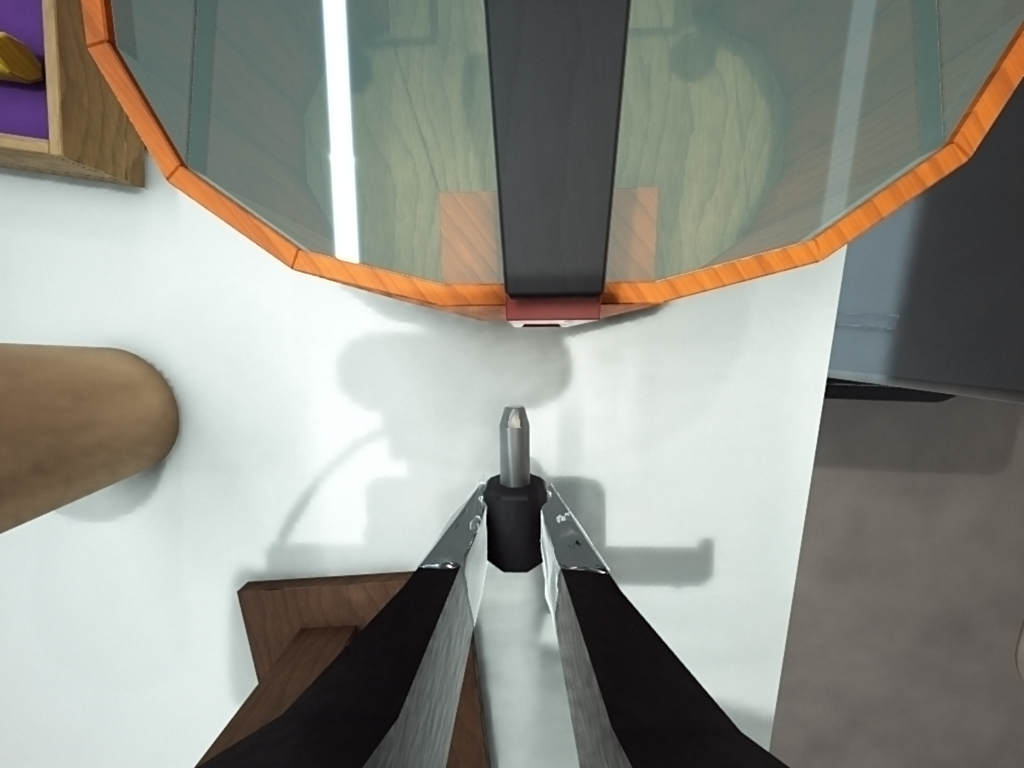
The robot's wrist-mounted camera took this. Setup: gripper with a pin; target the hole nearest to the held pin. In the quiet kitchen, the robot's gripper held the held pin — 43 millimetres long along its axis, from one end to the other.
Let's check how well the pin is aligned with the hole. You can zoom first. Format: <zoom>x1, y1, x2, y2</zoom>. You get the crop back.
<zoom>400, 280, 620, 500</zoom>
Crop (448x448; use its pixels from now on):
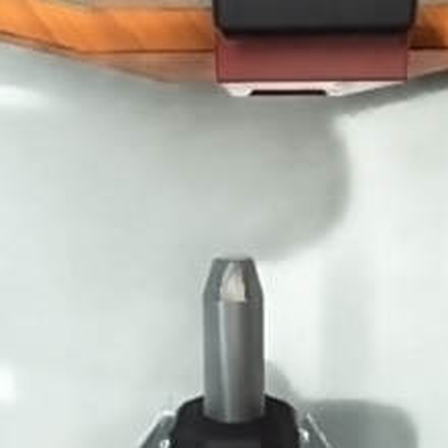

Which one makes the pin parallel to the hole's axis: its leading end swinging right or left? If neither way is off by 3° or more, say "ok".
ok

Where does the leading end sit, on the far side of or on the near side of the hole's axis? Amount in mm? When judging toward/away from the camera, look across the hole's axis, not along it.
Hard to tell from this view: probably between 9.0 mm to the near side and 11.0 mm to the far side. I'd look again from closer, or from another side.

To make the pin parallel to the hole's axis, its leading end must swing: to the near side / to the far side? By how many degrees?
near side, 2°
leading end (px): (233, 256)
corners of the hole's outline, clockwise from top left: (250, 89), (347, 87), (323, 93), (251, 94)
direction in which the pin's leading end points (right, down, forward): [-0.01, -0.99, -0.12]
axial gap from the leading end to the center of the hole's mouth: 21.1 mm
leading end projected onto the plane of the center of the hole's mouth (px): (230, 93)
